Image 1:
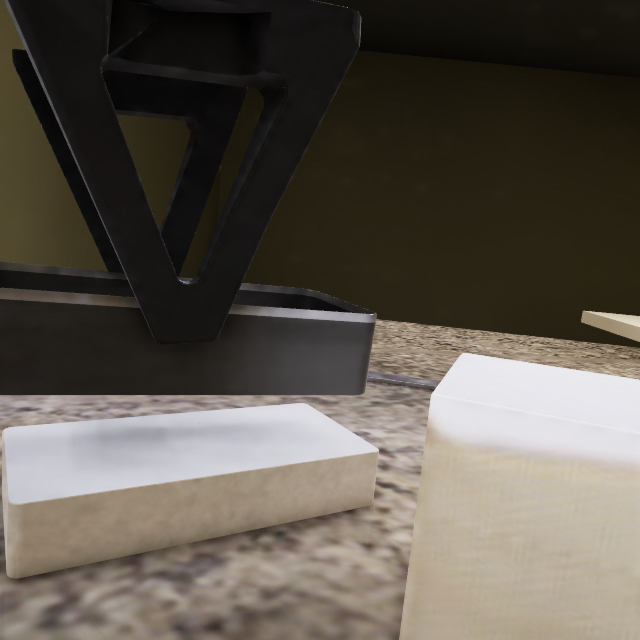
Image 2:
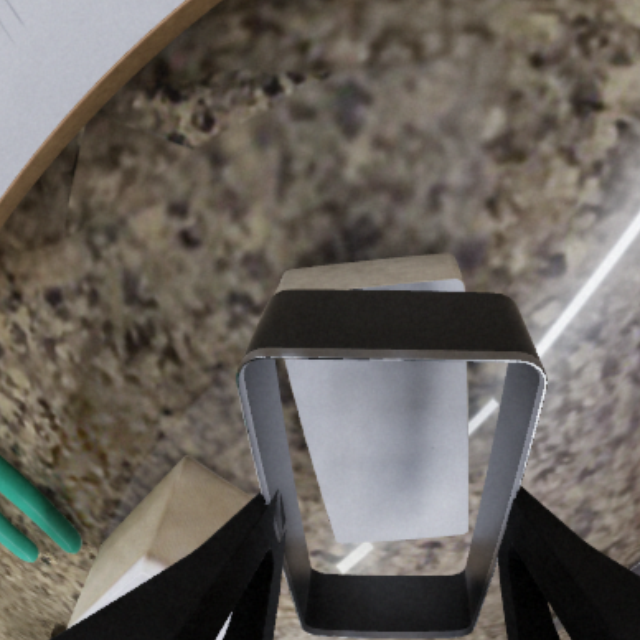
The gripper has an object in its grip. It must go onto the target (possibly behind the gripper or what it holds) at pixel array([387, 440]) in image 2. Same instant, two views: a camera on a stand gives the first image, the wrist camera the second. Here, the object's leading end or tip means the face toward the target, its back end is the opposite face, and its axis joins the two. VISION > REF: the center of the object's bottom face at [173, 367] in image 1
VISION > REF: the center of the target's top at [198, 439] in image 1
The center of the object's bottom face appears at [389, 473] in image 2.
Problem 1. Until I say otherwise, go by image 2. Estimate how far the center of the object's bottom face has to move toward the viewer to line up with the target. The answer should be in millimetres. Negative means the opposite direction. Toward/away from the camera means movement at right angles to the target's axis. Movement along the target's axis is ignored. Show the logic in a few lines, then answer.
Image 2: leading end at [389, 473], target at [387, 440]
Image 1: leading end at [173, 367], target at [198, 439]
Let g be the gap along the axis, d the offset away from image 2's camera, and s the offset to the right in image 2
s ≈ 0.6 mm
In image 2 it looks 8.5 mm out along the axis: 0.67 g + 0.74 d = 8.5
In image 1 it looks -8.6 mm across the axis (right is positive): 0.97 d - 0.24 s = -8.6
Solving: g = 22.3 mm, d = -8.7 mm
Final answer: -8.7
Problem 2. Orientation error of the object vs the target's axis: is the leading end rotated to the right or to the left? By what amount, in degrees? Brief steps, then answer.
Leading end at [389, 473]
20 mm back along its center line: [389, 536]
If it were straight, that would be at [390, 535]
The difference has a component of 1.5 px to the left
At about 4.38 px/mm, that's 1.5 / 4.38 = 0.3 mm
Its back end leans asin(0.3 / 20) = 1° that way, so its leading end points to the right
Final answer: Right, 1°
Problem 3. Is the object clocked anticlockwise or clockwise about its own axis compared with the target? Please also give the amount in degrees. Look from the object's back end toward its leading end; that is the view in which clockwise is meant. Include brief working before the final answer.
Across its leading end, its midline runs from [289, 470] to [489, 473]
Matched to the target, that would run from [291, 478] to [490, 465]
So it's rolled about 7° clockwise
Final answer: Clockwise, 7°
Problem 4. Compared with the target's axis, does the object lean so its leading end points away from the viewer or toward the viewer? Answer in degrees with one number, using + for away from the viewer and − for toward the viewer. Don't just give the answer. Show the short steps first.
If it were straight, the object would be seen about 46° from end-on
It's seen about 48° from end-on
Its back end leans 48 - 46 = 2° away from the viewer, so its leading end points toward the viewer
Final answer: -2
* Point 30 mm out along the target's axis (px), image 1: [205, 342]
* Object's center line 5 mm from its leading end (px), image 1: [174, 350]
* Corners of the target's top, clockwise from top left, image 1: [1, 426], [306, 402], [384, 451], [5, 506]
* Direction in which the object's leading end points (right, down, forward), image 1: [-0.13, 0.98, 0.15]
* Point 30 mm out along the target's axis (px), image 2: [387, 517]
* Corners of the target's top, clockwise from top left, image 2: [267, 296], [467, 276], [469, 534], [335, 544]
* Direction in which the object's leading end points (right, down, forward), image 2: [-0.01, -0.55, 0.83]
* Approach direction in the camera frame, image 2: [-0.02, -0.53, 0.85]
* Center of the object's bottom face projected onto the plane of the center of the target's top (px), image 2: [388, 418]
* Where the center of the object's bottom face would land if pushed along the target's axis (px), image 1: [168, 440]
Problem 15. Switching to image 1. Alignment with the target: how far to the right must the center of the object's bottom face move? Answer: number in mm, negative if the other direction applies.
8.6
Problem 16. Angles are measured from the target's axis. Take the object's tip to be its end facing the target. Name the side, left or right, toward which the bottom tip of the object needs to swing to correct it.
right
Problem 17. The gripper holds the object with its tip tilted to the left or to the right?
The tip is tilted to the left.
